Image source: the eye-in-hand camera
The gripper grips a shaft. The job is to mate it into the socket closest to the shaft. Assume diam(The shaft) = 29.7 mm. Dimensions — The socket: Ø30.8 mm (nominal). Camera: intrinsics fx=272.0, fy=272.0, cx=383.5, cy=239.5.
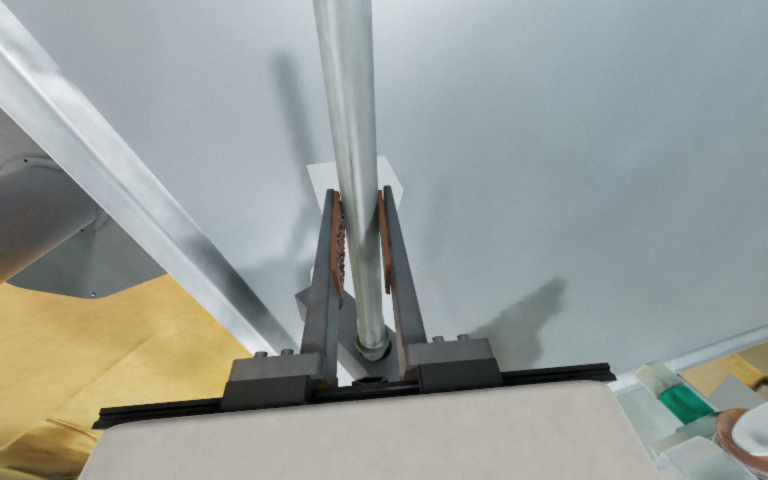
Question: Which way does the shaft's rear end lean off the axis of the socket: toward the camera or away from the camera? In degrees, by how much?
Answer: toward, 8°

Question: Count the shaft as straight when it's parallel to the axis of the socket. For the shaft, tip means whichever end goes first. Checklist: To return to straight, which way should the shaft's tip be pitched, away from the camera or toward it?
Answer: The tip should be pitched 8° toward the camera.

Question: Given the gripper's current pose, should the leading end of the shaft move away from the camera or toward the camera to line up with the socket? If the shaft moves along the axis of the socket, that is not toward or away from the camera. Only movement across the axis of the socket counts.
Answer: away

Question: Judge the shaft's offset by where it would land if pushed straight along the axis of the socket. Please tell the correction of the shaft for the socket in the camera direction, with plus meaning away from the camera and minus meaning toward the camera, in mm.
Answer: +5 mm

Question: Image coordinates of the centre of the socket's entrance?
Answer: (375, 345)

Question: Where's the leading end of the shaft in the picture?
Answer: (373, 349)

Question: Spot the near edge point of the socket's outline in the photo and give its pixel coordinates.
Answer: (376, 361)

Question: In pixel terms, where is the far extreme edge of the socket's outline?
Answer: (374, 332)

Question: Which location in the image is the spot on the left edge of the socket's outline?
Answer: (358, 347)

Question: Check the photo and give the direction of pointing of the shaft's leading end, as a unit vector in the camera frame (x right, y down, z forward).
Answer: [0.02, 0.75, 0.66]

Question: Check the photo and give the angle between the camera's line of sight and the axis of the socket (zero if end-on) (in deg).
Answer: 36°

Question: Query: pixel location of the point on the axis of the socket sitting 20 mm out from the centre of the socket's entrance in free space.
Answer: (374, 331)

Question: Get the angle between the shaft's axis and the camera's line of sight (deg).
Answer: 27°

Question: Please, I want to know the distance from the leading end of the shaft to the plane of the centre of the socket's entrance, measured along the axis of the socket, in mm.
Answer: 2 mm

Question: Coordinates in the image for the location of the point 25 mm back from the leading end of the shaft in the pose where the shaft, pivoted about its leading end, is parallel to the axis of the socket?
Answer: (372, 331)

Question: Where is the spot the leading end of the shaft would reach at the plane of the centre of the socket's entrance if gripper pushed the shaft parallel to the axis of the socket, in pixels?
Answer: (373, 350)

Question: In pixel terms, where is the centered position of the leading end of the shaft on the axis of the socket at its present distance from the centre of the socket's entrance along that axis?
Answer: (375, 344)

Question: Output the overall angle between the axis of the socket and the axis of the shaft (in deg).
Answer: 8°
